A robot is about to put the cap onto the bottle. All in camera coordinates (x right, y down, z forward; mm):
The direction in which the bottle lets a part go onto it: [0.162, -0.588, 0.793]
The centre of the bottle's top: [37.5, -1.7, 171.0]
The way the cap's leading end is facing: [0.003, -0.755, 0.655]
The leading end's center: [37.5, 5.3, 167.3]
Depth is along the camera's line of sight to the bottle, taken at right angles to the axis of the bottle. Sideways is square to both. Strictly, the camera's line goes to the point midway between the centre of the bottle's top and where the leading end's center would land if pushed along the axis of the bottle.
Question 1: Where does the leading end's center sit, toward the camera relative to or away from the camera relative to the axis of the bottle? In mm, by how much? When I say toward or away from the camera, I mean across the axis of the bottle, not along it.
Away, 3.6 mm
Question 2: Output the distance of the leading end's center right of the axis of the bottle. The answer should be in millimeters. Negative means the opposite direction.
0.6
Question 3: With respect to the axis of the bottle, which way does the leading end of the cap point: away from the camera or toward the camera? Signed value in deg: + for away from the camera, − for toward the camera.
-14
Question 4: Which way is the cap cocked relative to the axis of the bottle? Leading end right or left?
Left
